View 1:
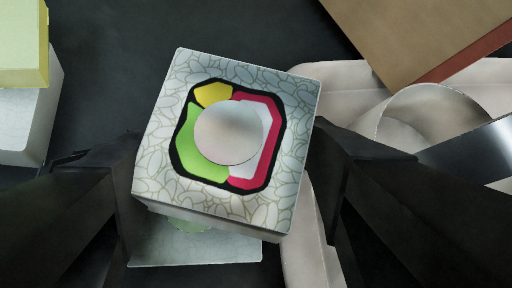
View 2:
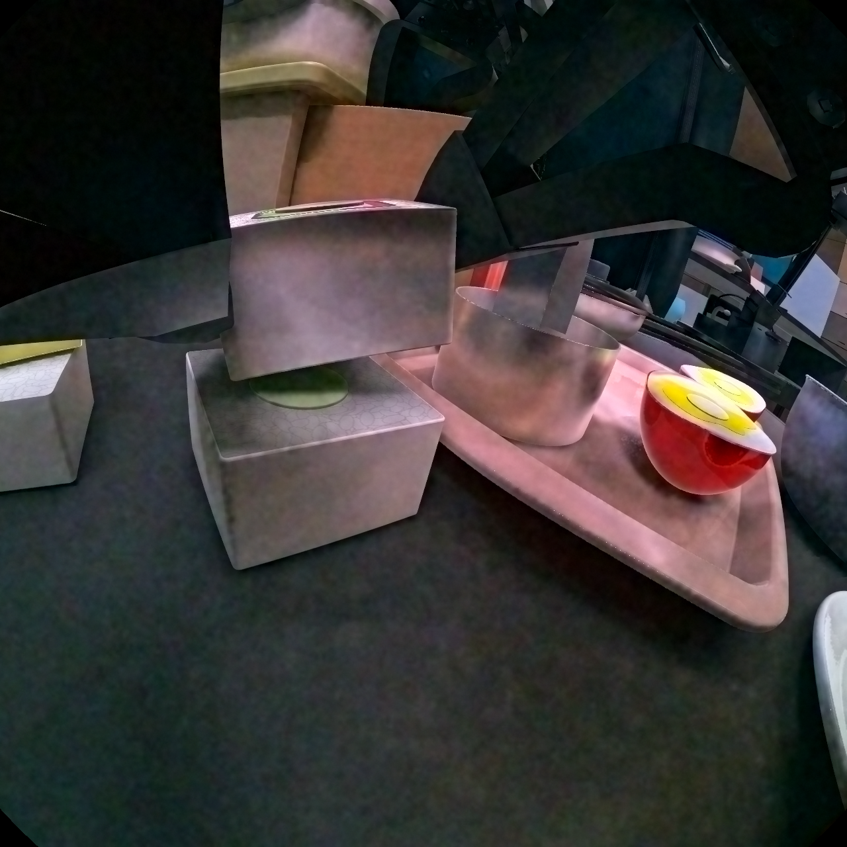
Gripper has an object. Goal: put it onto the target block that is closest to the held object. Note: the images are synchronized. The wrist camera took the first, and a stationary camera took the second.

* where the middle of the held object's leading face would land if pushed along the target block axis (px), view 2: [324, 355]
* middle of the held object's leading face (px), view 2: [328, 325]
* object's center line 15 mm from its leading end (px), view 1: [229, 144]
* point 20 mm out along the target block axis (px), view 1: [209, 185]

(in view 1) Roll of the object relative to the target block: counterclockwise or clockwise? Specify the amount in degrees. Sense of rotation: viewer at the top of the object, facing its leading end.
16° clockwise

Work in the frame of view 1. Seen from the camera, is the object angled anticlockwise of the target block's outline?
No

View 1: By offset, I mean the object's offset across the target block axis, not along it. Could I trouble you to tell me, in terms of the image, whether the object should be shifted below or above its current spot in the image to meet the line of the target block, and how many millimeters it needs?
Below, 9.5 mm
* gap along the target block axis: 6.5 mm
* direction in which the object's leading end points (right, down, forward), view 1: [-0.04, 0.34, 0.94]

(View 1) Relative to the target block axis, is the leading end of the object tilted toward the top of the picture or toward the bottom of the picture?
down

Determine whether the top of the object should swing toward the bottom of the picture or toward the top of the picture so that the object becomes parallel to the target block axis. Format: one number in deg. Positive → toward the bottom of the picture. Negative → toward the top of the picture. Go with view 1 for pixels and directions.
3

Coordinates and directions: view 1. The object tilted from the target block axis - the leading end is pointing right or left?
right
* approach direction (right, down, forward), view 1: [-0.27, 0.28, 0.92]
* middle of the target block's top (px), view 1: [198, 197]

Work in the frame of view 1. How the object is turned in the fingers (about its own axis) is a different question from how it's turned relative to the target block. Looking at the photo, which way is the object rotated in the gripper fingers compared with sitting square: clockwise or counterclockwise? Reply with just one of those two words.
clockwise

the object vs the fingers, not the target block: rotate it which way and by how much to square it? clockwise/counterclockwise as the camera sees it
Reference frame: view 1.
counterclockwise, 16°
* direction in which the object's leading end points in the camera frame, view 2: [-0.01, 0.82, 0.58]
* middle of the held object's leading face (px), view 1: [231, 162]
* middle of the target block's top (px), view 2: [303, 377]
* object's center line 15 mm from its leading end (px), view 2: [322, 250]
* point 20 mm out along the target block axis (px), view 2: [317, 265]
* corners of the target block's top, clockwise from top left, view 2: [184, 348], [349, 337], [450, 415], [219, 458]
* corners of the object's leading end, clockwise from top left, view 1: [189, 90], [306, 119], [278, 244], [147, 210]
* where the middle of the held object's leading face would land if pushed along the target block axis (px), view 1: [226, 167]
